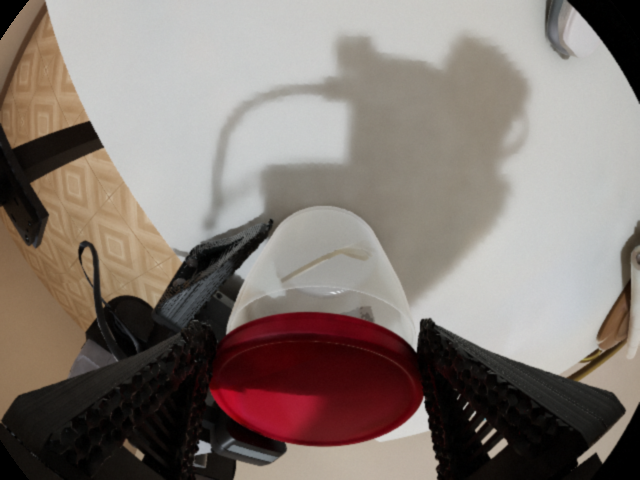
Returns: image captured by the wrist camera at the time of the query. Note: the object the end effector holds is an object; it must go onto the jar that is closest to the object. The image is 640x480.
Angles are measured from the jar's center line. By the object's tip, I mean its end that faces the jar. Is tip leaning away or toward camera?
away
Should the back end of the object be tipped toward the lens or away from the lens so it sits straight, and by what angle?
Away from the lens, 8°
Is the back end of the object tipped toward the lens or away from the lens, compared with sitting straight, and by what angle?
Toward the lens, 8°
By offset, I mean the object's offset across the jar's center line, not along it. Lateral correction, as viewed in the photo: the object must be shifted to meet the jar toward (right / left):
Right
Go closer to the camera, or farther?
Closer.
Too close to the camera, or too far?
Too far.
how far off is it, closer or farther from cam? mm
farther, 8.7 mm
